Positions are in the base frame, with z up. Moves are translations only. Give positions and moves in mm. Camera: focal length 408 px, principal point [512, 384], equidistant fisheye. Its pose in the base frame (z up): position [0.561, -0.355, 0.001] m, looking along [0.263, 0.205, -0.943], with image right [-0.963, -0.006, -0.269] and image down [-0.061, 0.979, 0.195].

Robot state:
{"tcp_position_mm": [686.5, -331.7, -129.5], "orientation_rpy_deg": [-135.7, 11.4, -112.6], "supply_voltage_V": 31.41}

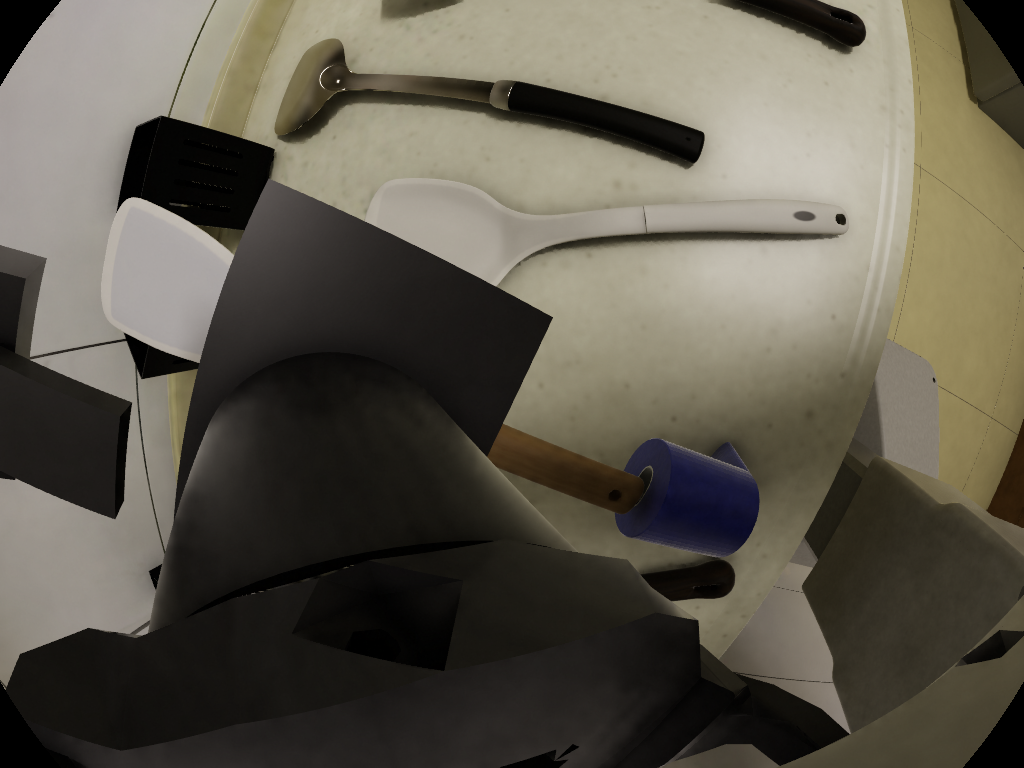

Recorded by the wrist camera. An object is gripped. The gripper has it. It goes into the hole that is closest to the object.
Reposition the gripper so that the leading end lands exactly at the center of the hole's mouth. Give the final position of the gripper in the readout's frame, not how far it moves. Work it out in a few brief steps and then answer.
Now at [686.5, -331.7, -129.5]
Move by [-1.7, -2.5, -8.3]
x: 686.5 - 1.7 = 684.8
y: -331.7 - 2.5 = -334.2
z: -129.5 - 8.3 = -137.8
So: [684.8, -334.2, -137.8]
